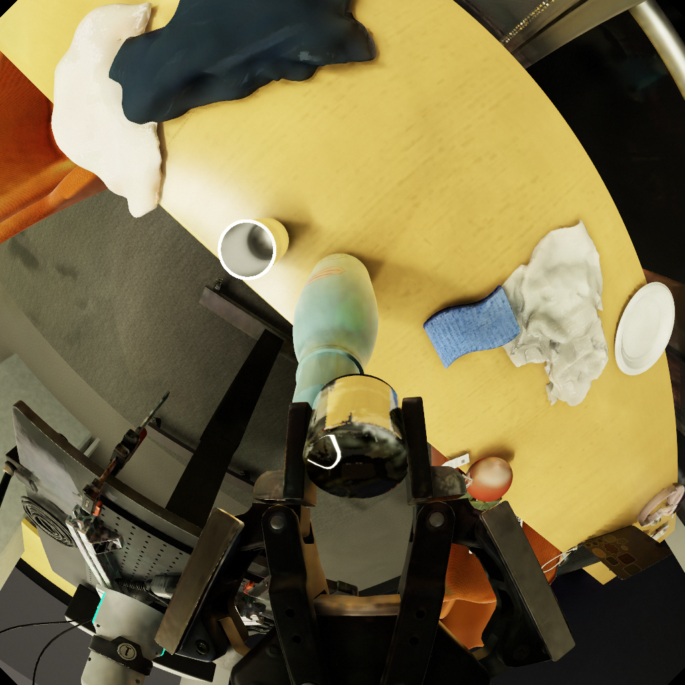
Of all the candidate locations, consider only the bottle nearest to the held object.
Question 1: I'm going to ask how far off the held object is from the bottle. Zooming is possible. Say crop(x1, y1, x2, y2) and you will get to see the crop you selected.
crop(260, 330, 470, 540)
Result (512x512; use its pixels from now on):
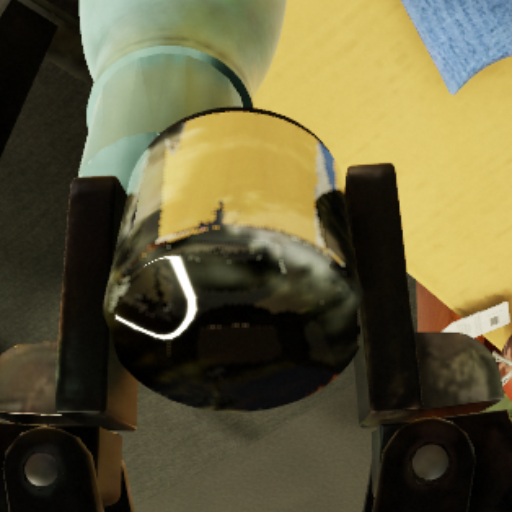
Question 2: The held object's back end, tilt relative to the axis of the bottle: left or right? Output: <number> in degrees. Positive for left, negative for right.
+1
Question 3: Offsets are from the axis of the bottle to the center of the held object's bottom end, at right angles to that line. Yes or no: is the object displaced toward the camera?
Yes
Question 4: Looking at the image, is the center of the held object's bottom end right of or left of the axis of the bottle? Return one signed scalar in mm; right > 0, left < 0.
+12.9
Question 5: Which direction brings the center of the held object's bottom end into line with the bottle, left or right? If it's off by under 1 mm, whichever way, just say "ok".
Left
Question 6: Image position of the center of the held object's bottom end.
(237, 196)
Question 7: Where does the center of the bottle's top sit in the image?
(163, 208)
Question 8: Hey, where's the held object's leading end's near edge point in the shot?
(242, 106)
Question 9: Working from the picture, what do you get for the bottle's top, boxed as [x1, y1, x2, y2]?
[74, 132, 252, 275]
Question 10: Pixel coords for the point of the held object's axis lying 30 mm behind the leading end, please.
(237, 320)
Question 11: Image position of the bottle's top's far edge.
(163, 276)
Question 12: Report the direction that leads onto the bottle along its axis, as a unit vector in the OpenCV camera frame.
[0.02, -0.40, 0.92]
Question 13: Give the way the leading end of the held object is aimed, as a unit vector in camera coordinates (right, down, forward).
[0.04, -0.42, 0.91]
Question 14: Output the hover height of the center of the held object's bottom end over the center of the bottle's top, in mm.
2.5 mm
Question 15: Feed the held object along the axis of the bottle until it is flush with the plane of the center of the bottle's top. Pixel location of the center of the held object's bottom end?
(236, 187)
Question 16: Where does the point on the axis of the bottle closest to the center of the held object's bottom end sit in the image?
(162, 216)
